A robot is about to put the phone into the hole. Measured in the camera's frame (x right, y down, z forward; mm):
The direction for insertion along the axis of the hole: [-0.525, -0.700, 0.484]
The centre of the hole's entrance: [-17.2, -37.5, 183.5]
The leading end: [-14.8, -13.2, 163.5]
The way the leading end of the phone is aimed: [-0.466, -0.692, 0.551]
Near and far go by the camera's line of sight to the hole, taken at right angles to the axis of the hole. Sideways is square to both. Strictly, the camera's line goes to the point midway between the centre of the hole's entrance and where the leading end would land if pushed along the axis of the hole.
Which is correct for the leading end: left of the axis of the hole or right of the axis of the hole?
left
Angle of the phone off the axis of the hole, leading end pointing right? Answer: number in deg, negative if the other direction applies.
2
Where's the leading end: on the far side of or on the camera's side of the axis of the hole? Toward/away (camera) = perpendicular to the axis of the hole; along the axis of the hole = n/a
camera's side
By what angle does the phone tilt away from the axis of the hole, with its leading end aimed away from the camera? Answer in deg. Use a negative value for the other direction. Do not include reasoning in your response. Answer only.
5
